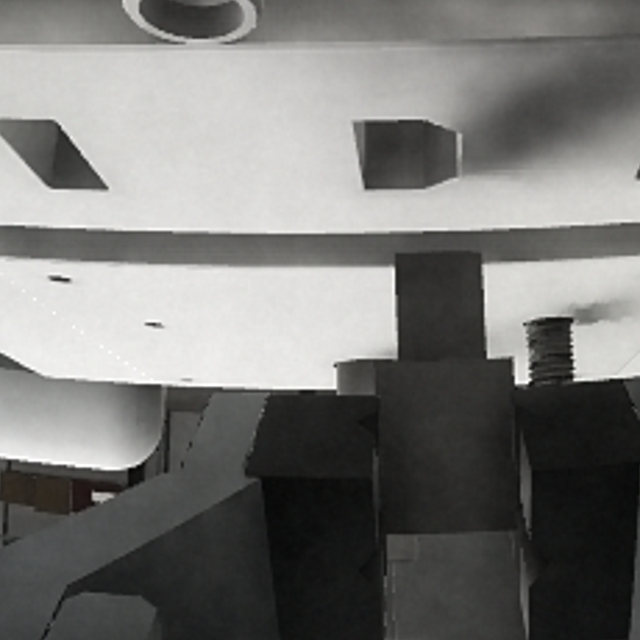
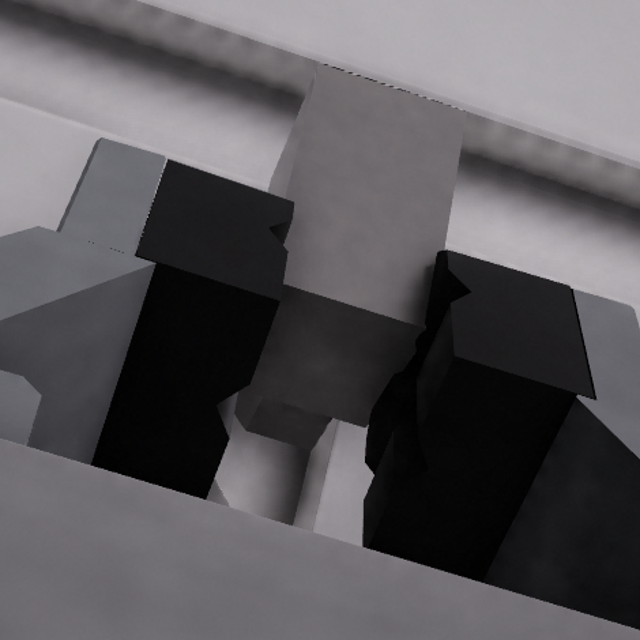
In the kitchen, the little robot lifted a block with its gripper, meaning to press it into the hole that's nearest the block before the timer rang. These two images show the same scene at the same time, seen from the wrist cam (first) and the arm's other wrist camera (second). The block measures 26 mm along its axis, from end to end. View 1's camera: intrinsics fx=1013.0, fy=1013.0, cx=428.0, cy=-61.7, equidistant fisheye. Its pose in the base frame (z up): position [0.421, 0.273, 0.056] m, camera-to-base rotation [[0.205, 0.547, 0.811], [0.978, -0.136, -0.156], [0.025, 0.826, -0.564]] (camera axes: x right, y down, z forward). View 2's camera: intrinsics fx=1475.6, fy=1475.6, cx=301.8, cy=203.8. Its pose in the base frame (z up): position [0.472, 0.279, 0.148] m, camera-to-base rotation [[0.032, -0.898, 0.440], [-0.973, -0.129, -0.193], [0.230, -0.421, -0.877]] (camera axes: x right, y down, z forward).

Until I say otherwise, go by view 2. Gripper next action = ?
Tilt the block's tail end 9° down in the image, pivoting on its leading end. Shift the block 1.8 mm right and 3.9 mm down in the image. Then slide it straight in.
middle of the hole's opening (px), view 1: (408, 159)
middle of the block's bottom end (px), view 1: (437, 261)
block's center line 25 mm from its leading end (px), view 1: (447, 509)
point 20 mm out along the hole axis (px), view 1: (412, 354)
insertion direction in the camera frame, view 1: [-0.03, -0.83, 0.56]
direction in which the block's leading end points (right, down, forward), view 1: [-0.03, -0.91, 0.42]
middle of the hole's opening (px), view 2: (281, 432)
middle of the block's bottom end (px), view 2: (286, 355)
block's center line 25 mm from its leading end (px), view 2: (368, 196)
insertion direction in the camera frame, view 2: [-0.23, 0.42, 0.88]
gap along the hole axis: 9.9 mm
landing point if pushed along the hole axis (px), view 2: (263, 390)
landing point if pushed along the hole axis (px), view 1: (435, 170)
